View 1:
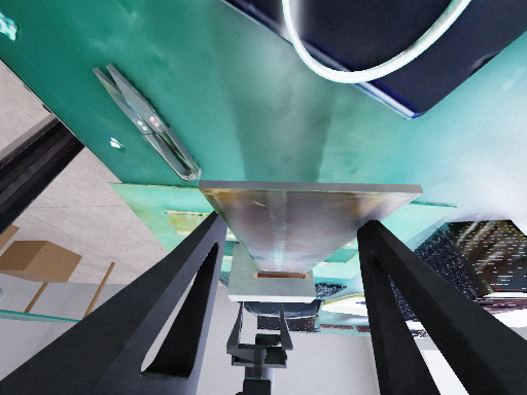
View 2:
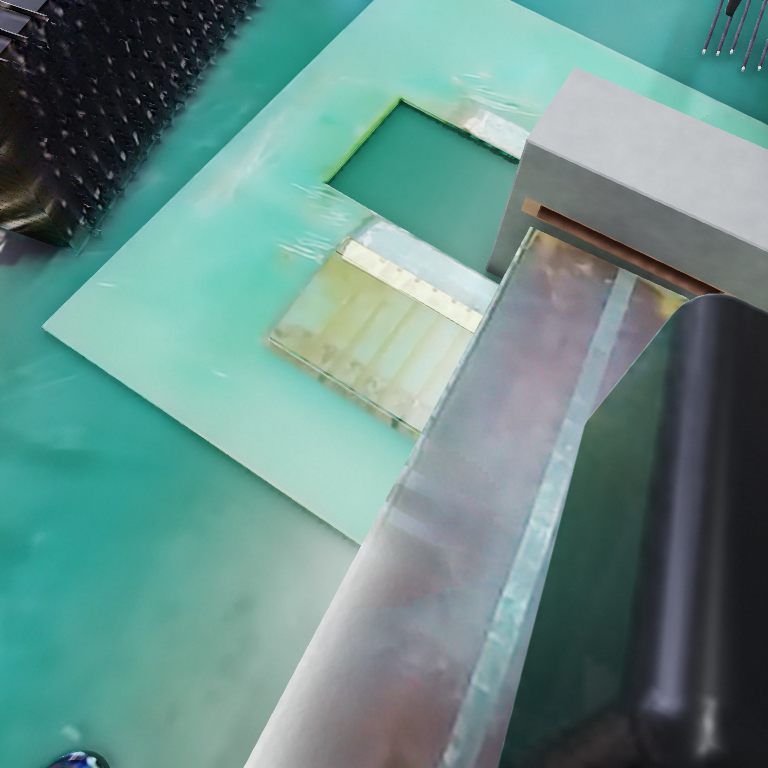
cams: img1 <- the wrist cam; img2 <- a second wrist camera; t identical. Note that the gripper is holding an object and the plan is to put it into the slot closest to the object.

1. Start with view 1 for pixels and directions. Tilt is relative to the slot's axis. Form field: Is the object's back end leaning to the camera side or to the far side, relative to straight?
The back end leans 12.3° to the camera side.
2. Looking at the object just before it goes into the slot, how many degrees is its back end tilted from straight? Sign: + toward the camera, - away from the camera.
+12.3°
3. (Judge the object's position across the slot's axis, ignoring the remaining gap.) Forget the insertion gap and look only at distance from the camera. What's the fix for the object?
Move it toward the camera.
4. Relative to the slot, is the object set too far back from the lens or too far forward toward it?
Too far back from the lens, 7 mm.
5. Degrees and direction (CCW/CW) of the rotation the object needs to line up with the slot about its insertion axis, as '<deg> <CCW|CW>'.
2.9 CCW
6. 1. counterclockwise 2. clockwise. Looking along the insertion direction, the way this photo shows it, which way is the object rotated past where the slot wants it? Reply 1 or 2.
2
